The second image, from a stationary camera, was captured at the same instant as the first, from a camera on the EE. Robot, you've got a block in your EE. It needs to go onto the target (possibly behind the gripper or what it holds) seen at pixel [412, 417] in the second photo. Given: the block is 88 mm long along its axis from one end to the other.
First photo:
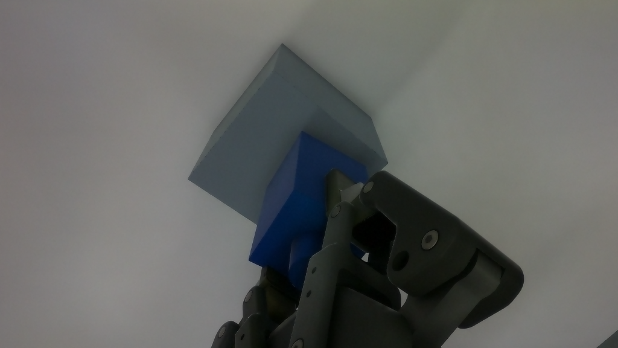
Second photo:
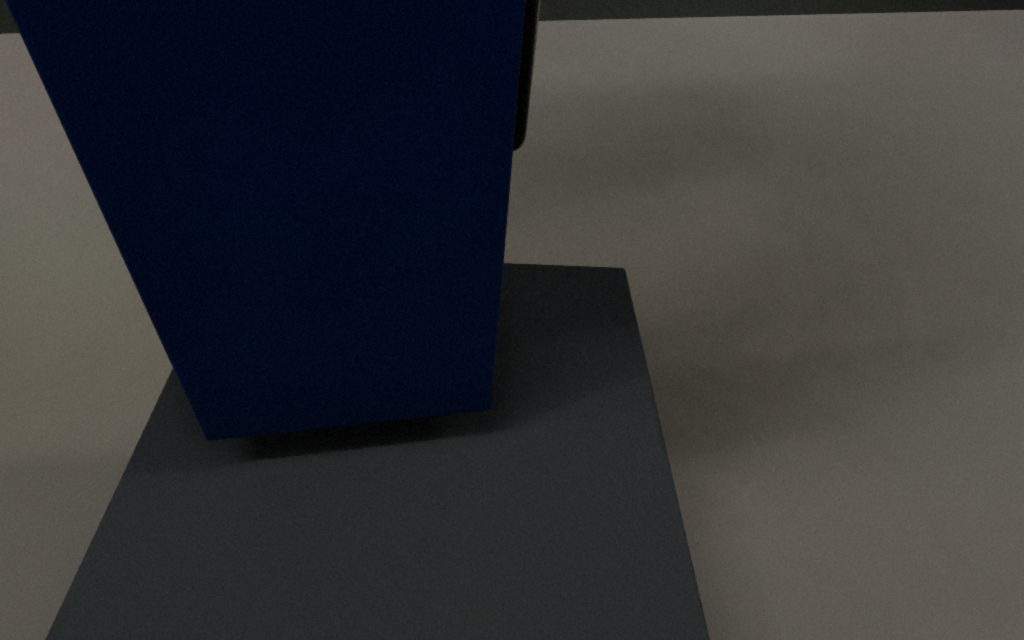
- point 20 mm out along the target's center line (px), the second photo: (407, 338)
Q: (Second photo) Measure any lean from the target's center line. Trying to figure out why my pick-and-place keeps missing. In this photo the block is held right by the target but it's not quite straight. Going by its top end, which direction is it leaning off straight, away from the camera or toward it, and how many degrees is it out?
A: Toward the camera, 2°
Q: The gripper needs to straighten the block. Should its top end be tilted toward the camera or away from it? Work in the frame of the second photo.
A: away
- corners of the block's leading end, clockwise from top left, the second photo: (234, 254), (457, 240), (492, 411), (205, 442)
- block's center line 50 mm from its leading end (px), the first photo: (313, 223)
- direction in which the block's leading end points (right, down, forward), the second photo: [-0.07, 0.70, 0.71]
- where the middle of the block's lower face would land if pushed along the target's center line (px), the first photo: (315, 170)
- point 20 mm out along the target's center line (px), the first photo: (285, 187)
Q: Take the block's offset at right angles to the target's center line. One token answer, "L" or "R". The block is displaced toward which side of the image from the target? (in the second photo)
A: L
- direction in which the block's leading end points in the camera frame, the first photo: [0.03, -0.45, 0.89]
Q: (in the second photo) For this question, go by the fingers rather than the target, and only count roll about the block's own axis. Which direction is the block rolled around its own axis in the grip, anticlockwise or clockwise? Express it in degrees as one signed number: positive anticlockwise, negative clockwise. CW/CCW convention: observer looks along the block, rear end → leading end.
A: 9
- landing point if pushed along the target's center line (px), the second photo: (356, 360)
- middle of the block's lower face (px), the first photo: (315, 177)
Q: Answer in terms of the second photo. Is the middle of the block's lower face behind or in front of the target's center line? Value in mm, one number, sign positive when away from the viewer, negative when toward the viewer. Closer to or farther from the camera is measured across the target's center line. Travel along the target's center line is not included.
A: 15
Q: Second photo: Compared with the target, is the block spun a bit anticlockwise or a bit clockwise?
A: anticlockwise
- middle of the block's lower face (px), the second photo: (351, 325)
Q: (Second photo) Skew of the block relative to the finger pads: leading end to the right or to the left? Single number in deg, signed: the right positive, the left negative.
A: 0
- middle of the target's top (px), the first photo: (286, 171)
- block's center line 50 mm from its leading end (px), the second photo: (311, 54)
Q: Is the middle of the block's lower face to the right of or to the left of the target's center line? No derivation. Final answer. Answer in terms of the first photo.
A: right
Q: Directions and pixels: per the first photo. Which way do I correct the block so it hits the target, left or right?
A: left
